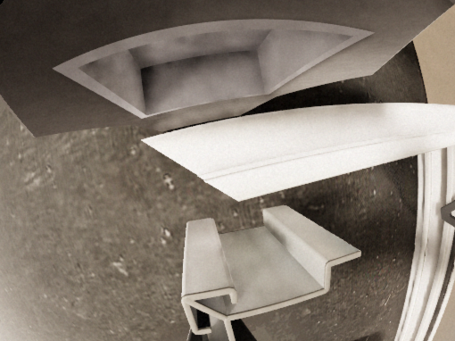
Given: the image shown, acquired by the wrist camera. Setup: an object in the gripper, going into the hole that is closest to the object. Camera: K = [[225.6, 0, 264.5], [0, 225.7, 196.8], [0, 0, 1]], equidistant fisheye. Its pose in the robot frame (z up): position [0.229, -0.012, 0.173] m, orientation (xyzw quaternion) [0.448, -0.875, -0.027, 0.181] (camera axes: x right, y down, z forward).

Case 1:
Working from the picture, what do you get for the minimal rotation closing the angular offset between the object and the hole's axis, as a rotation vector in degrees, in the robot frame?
[0, -1, 5]
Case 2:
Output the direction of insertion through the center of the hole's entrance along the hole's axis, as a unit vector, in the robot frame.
[0.92, -0.40, 0.00]
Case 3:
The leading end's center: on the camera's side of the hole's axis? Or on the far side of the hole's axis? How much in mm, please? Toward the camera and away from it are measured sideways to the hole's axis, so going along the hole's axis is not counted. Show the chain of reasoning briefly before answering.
Leading end at (251, 234), hole at (212, 80)
Gap along the axis ≈ 51.1 mm
Pushed straight in, it lands at (222, 84)
Its miss has a component of 5.8 px away from the camera
Scale that way ≈ 0.83 px/mm
Offset = 5.8 / 0.83 = 7.0 mm
Answer: far side, 7.0 mm
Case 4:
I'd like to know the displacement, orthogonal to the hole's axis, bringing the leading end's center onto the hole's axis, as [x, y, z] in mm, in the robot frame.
[1.5, 3.4, 6.5]
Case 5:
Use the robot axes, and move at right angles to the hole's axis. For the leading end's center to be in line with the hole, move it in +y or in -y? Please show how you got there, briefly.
Move right ≈ -2.7 mm, along [-0.39, -0.91, 0.14]
Move away from the camera ≈ -6.9 mm, along [-0.06, -0.13, -0.99]
y: -2.7 × -0.91 + -6.9 × -0.13 = 3.4 mm
Answer: +y
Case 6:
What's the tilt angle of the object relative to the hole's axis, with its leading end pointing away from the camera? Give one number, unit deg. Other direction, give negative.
1
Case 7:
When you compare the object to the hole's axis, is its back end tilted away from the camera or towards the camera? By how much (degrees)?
towards, 1 degree
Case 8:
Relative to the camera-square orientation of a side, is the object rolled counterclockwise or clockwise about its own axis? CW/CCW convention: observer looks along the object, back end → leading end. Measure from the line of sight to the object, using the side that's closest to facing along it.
clockwise
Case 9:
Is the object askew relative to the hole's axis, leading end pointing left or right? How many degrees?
right, 5 degrees
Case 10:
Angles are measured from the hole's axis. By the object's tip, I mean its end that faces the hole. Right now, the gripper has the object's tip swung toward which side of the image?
Right
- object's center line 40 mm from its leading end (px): (262, 318)
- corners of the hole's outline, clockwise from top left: (77, 67), (353, 36), (265, 93), (146, 115)
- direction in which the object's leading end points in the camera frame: [-0.09, -0.97, -0.23]
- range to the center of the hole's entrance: 6.8 cm
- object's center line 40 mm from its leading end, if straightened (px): (270, 314)
